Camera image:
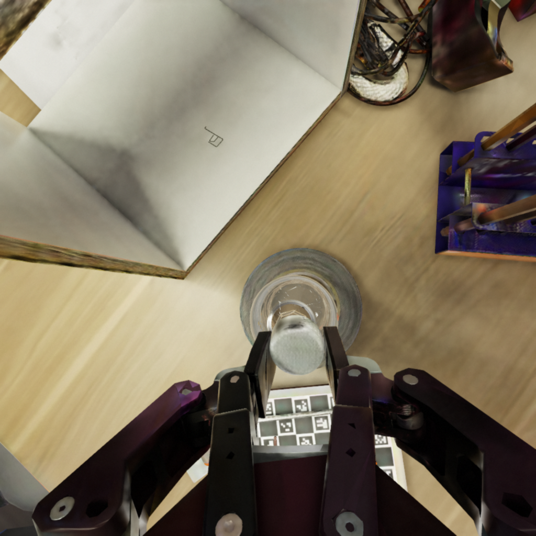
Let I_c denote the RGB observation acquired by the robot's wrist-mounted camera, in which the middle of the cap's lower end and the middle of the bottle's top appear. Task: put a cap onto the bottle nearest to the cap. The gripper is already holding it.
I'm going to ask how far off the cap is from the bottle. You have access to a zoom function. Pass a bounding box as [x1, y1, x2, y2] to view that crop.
[230, 290, 330, 390]
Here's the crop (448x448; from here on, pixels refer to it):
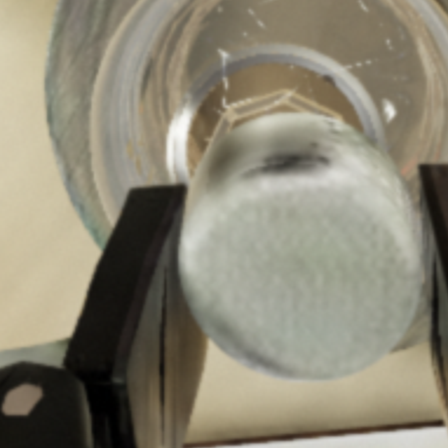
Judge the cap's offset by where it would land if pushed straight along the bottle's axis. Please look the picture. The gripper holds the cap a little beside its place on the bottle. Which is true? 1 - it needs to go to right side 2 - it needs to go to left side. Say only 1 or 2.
2
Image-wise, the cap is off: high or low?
Low
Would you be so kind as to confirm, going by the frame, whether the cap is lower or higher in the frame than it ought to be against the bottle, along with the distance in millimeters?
Lower, 2 mm
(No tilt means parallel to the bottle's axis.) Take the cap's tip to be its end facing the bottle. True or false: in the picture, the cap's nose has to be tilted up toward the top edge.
False
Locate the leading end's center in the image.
(300, 221)
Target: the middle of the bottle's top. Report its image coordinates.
(280, 175)
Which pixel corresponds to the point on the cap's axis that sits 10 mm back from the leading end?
(297, 267)
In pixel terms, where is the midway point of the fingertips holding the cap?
(307, 248)
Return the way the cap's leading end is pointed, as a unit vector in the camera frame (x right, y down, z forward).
[0.12, -0.27, 0.96]
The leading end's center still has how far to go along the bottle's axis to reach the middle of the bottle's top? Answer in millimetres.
Unclear from nearly end-on: probably 16 to 36 mm. A side view would help.
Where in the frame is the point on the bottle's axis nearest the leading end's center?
(274, 199)
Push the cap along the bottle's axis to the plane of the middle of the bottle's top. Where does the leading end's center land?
(303, 195)
